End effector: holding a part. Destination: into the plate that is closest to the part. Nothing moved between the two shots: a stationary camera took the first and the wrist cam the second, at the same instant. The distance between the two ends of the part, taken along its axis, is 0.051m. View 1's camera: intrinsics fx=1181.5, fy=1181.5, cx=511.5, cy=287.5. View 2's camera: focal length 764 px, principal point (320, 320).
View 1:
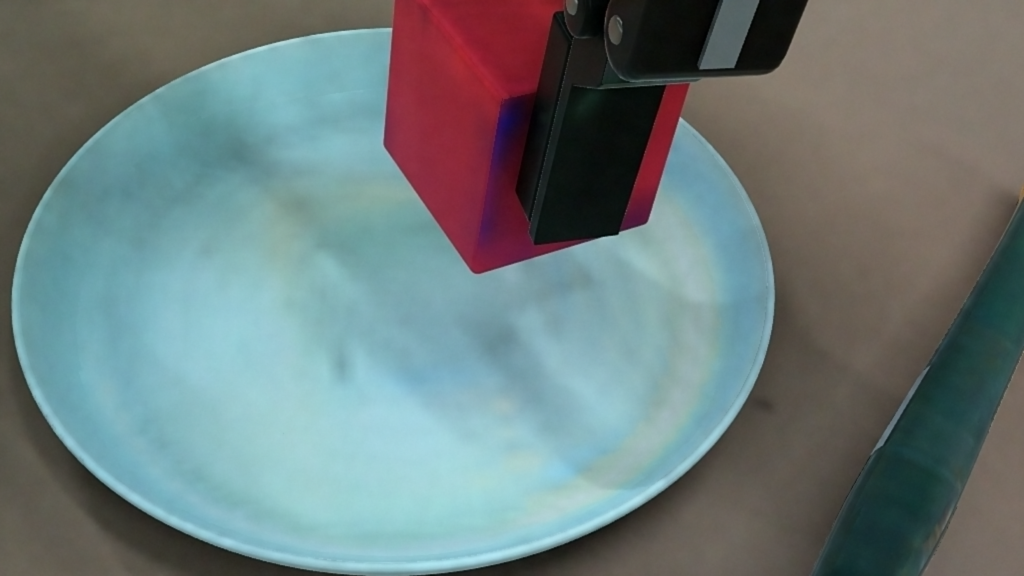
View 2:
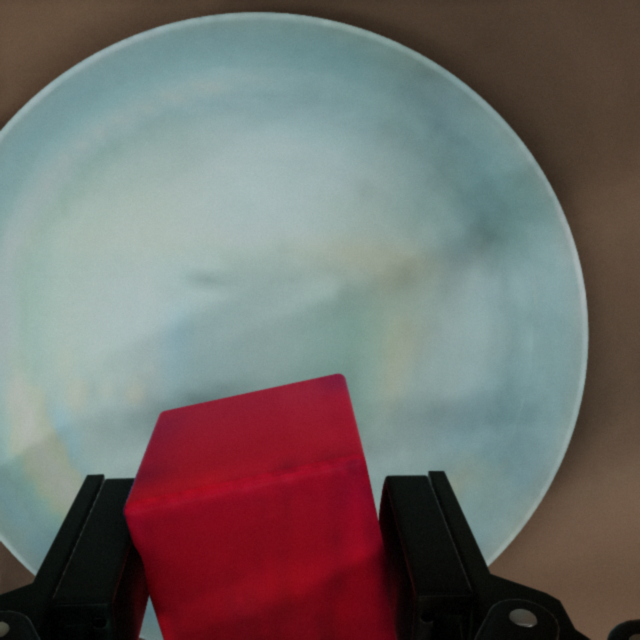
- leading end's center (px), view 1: (513, 185)
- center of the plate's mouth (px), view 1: (402, 240)
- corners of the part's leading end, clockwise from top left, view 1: (380, 146), (547, 106), (649, 226), (473, 279)
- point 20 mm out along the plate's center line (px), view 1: (401, 179)
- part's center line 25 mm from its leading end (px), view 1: (528, 104)
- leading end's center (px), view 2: (271, 473)
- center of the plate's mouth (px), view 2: (266, 361)
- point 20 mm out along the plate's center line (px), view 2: (267, 380)
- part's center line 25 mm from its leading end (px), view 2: (270, 521)
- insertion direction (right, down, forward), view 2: [-0.07, -0.18, 0.98]
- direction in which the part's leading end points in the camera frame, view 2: [-0.05, -0.27, 0.96]
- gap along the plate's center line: 11.0 mm
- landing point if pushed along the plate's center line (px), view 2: (271, 458)
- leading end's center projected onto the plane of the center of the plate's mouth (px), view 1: (511, 218)
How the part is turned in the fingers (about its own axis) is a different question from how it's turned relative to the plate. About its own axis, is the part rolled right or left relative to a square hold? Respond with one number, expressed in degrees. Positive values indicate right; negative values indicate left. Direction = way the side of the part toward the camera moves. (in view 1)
+13
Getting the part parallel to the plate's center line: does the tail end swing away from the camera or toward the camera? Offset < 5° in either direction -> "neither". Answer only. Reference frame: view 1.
neither
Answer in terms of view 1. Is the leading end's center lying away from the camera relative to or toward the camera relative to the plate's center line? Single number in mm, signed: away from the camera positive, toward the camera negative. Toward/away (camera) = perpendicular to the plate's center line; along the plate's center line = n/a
+8.7
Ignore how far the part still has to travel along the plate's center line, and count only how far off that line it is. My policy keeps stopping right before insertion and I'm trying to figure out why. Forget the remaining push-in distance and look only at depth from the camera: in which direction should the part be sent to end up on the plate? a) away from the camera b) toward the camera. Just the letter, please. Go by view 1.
b
